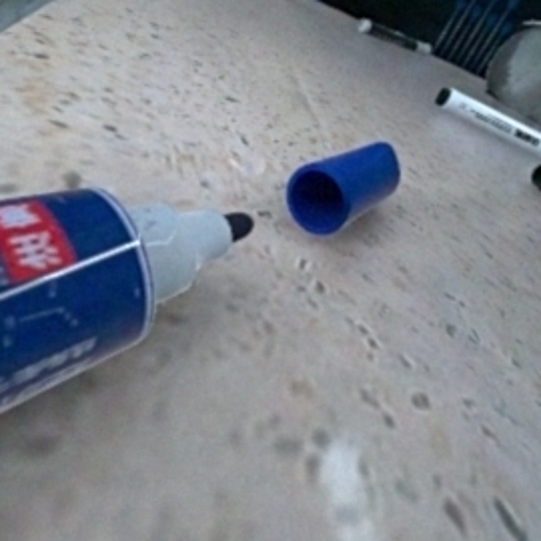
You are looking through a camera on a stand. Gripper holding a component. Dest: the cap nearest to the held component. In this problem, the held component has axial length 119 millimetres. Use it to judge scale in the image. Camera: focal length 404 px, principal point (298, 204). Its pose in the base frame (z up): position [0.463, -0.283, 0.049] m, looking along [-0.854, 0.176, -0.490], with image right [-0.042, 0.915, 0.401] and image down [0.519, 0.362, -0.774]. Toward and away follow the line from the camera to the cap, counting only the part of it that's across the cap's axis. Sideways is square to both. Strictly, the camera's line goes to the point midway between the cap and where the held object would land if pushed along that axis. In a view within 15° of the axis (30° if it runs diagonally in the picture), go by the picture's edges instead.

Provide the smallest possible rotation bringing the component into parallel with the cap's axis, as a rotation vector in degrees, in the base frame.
[0, 0, 6]
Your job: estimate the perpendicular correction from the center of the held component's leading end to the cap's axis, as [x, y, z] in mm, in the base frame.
[0.2, 0.2, -2.0]
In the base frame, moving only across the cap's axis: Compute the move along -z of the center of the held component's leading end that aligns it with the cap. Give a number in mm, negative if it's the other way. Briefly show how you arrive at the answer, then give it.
Move down in the image ≈ 1.3 mm, along [0.46, 0.71, -0.54]
Move farther from the camera ≈ 1.5 mm, along [-0.28, -0.46, -0.84]
z: 1.3 × -0.54 + 1.5 × -0.84 = -2.0 mm
Answer: 2.0
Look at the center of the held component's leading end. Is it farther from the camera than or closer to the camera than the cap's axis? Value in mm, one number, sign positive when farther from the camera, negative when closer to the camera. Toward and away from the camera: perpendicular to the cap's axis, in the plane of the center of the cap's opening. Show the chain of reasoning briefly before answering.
Leading end at (251, 221), cap at (316, 200)
Gap along the axis ≈ 22.7 mm
Pushed straight in, it lands at (319, 191)
Its miss has a component of 6.3 px closer to the camera
Scale that way ≈ 4.1 px/mm
Offset = 6.3 / 4.1 = 1.5 mm
Answer: -1.5
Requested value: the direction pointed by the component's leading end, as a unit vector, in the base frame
[-0.79, 0.62, 0.00]
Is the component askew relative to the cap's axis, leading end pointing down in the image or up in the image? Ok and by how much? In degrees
5° down
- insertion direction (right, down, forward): [0.52, -0.24, 0.82]
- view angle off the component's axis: 46°
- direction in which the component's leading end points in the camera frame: [0.59, -0.18, 0.78]
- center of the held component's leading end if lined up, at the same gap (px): (248, 232)
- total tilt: 6°
